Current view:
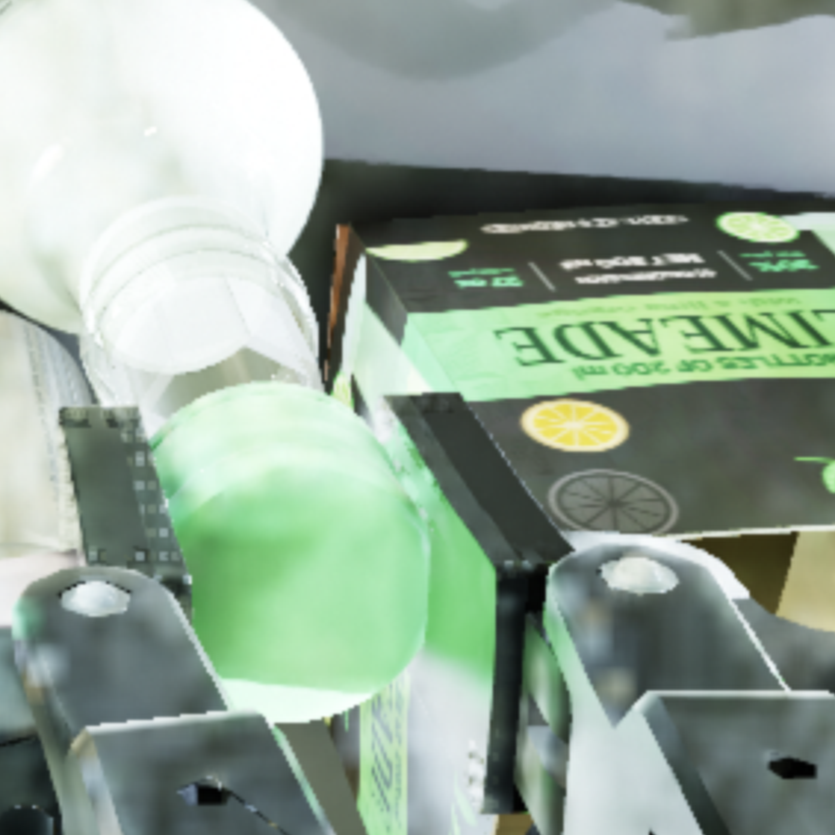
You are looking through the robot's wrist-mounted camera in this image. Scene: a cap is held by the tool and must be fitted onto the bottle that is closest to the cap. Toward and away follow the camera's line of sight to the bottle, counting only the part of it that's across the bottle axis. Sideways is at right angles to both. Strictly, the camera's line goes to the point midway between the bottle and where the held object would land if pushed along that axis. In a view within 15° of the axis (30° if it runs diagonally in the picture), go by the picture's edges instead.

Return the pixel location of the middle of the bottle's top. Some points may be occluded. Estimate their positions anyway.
(231, 426)
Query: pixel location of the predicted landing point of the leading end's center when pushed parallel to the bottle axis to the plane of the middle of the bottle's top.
(233, 442)
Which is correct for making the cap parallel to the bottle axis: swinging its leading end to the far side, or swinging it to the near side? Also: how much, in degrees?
Near side, 6°
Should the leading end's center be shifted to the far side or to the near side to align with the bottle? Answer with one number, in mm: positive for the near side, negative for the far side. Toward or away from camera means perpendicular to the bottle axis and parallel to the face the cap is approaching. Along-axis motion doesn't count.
2
